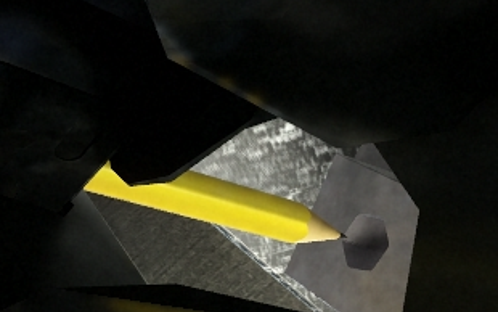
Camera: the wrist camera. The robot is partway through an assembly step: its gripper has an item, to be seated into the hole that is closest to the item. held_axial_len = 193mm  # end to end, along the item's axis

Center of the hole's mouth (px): (364, 242)
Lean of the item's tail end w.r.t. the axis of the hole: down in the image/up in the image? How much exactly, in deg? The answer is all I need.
1° down
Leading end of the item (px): (347, 237)
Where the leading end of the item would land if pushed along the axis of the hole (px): (353, 239)
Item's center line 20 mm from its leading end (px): (275, 217)
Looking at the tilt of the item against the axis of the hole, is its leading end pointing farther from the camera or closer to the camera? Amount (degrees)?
7° farther
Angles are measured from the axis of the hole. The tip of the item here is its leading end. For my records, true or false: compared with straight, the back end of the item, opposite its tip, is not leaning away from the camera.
True
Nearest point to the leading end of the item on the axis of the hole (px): (358, 240)
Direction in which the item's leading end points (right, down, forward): [0.82, 0.24, 0.52]
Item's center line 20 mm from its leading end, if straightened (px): (267, 213)
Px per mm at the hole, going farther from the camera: 3.9
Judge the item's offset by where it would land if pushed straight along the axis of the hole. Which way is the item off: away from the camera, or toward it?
away
